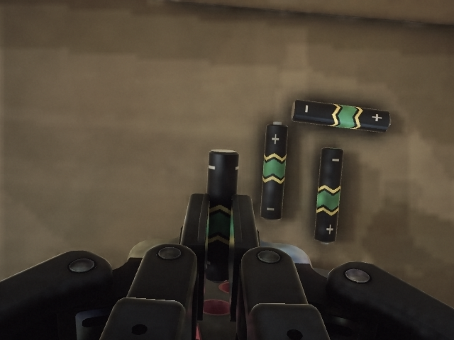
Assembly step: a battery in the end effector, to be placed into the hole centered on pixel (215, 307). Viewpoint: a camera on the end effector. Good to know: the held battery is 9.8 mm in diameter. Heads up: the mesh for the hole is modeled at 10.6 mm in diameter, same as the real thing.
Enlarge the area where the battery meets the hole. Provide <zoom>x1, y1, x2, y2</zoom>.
<zoom>110, 130, 320, 340</zoom>
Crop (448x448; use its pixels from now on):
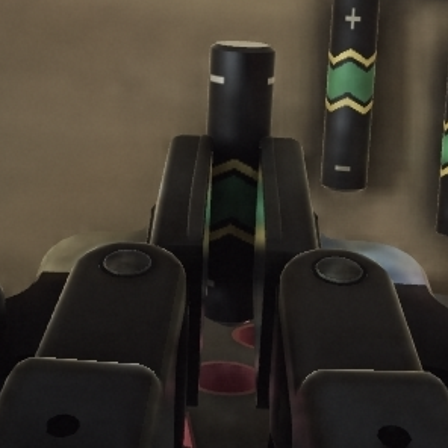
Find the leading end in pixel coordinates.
[228, 321]
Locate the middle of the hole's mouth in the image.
[225, 377]
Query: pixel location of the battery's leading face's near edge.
[228, 333]
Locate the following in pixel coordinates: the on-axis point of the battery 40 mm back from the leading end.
[241, 67]
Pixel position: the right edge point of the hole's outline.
[260, 380]
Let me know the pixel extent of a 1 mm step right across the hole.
6.7
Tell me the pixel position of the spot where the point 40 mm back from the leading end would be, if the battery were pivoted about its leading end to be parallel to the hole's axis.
[247, 65]
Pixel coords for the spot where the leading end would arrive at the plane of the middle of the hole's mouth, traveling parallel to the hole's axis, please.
[226, 358]
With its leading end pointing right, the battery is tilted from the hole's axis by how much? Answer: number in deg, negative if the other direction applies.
+1
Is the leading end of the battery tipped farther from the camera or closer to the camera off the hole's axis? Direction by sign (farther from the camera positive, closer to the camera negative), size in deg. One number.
+4
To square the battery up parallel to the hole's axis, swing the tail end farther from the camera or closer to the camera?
Farther
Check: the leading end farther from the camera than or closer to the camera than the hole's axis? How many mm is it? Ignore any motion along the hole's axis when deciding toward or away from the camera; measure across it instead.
Farther, 7.2 mm
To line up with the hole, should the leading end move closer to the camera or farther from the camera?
Closer
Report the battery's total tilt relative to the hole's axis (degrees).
4°
